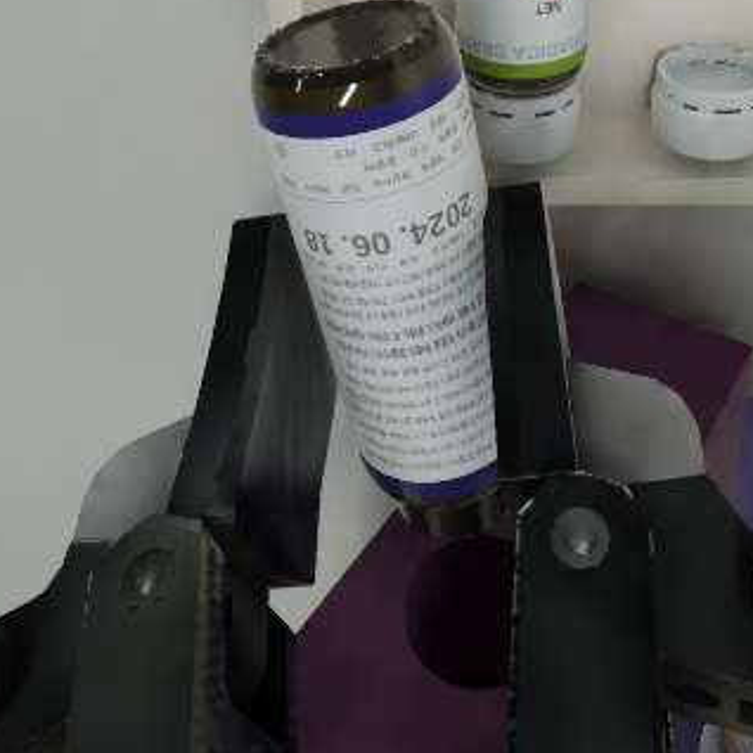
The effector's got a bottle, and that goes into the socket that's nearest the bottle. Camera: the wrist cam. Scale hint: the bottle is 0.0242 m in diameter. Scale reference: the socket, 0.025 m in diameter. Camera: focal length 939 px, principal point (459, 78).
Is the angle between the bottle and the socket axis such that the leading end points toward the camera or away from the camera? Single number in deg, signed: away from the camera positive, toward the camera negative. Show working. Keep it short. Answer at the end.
If it were straight, the bottle would be seen about 39° from end-on
It's seen about 43° from end-on
Its back end leans 43 - 39 = 4° away from the camera, so its leading end points toward the camera
Final answer: -4

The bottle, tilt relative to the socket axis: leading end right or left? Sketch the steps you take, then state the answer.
Leading end at (459, 482)
50 mm back along its center line: (384, 184)
If it were straight, that would be at (442, 192)
The difference has a component of 58.7 px left
At about 8.42 px/mm, that's 58.7 / 8.42 = 7.0 mm
Its back end leans asin(7.0 / 50) = 8° that way, so its leading end points right
Final answer: Right

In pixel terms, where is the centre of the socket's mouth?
(481, 606)

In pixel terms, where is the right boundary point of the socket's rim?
(560, 601)

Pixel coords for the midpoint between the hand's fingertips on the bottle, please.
(409, 245)

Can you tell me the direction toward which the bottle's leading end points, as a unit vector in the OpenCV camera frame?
[0.18, 0.89, 0.41]

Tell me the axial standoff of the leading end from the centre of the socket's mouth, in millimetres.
30.3 mm

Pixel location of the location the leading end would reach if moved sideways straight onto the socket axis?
(475, 475)
